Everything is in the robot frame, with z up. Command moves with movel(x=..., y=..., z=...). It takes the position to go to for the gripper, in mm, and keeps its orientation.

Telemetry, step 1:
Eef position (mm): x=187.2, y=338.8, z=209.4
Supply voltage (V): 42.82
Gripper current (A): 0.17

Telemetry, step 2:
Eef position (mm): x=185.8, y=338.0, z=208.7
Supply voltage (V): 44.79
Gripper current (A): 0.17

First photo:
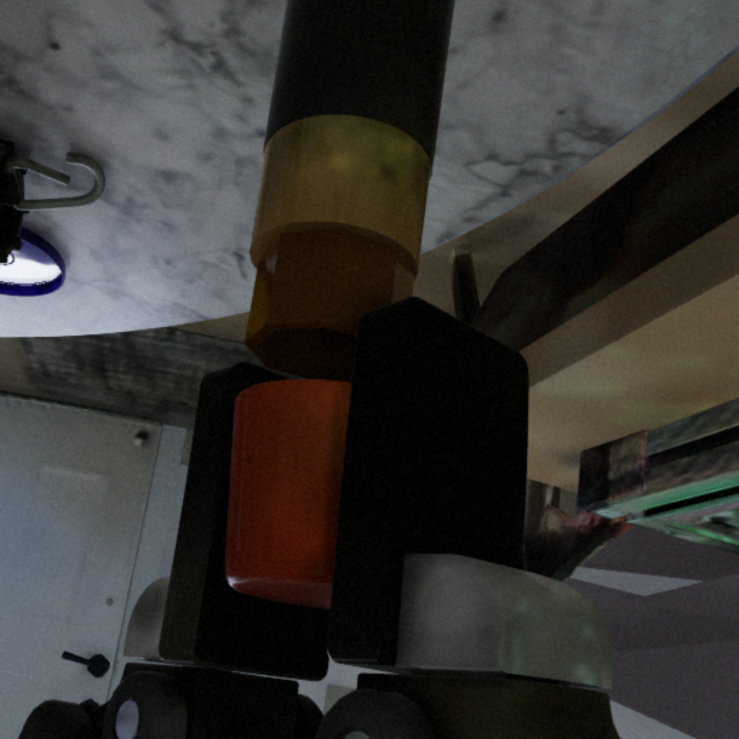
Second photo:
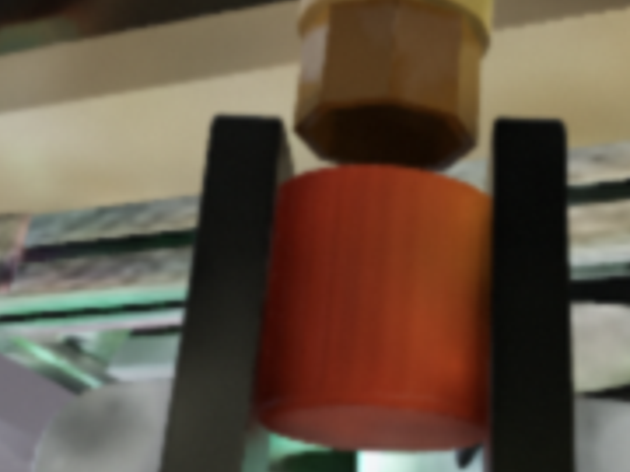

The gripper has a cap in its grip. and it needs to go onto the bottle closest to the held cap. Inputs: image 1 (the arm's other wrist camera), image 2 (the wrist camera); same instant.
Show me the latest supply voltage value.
44.79 V
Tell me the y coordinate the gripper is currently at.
338.0 mm
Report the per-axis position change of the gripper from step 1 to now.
x=-1.4, y=-0.8, z=-0.7
